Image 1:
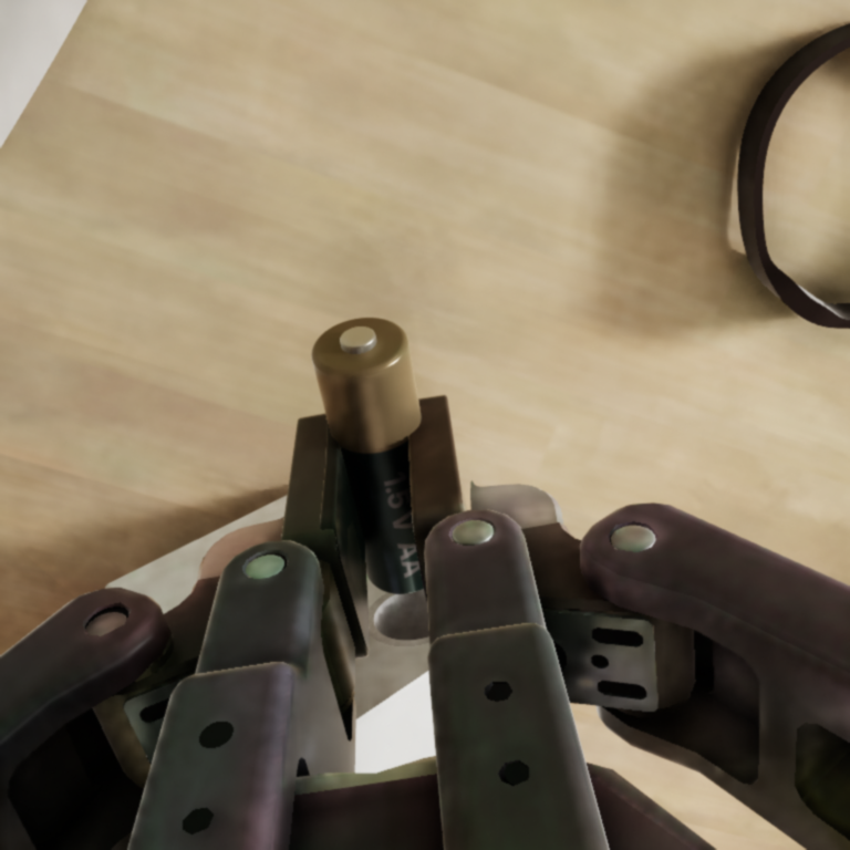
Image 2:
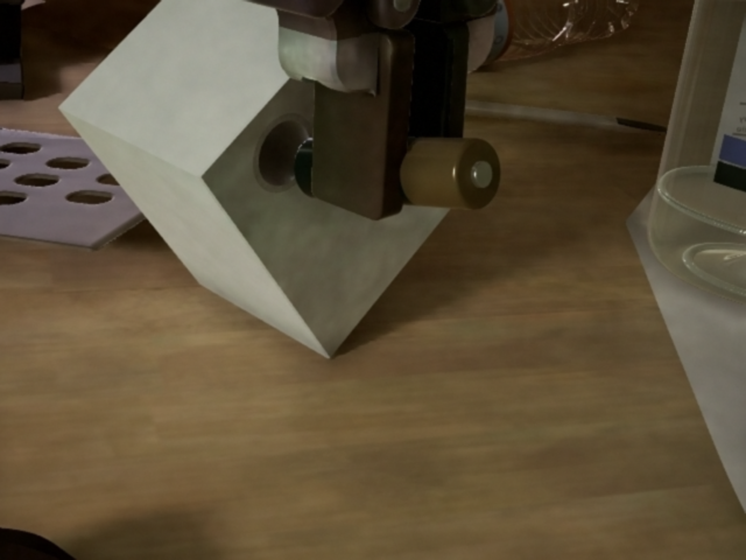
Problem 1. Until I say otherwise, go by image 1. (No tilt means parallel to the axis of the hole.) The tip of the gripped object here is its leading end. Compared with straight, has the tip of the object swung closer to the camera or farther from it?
farther
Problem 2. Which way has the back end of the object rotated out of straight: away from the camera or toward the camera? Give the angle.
Toward the camera, 17°
